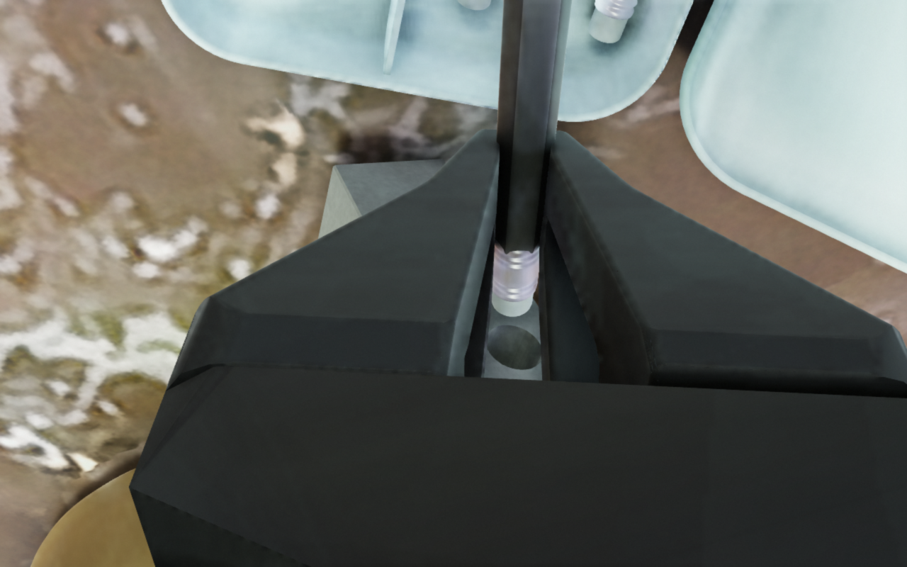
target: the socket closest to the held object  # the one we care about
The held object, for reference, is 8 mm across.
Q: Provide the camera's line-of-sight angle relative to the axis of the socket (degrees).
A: 46.7°
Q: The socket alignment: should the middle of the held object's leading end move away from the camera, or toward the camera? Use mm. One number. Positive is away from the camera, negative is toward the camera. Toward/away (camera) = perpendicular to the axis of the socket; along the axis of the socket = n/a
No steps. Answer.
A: -0.5
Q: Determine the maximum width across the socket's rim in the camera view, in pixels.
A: 59 px
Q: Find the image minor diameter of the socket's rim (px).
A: 41 px
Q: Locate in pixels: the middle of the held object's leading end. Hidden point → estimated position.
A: x=511, y=302
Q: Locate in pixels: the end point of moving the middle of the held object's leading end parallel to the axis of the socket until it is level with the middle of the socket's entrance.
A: x=496, y=337
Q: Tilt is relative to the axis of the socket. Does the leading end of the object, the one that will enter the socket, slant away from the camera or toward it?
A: away
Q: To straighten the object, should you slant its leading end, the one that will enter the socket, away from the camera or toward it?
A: toward
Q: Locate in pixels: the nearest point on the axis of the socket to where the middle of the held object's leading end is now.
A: x=529, y=312
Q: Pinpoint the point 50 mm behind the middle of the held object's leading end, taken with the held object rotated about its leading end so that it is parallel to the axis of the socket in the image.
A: x=621, y=42
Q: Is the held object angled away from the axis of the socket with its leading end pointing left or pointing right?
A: Right
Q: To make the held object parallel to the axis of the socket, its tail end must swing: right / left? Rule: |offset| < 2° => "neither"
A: Right
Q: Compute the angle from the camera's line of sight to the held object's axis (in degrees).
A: 35.3°
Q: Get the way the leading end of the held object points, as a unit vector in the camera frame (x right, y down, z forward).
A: [0.00, 0.59, 0.81]
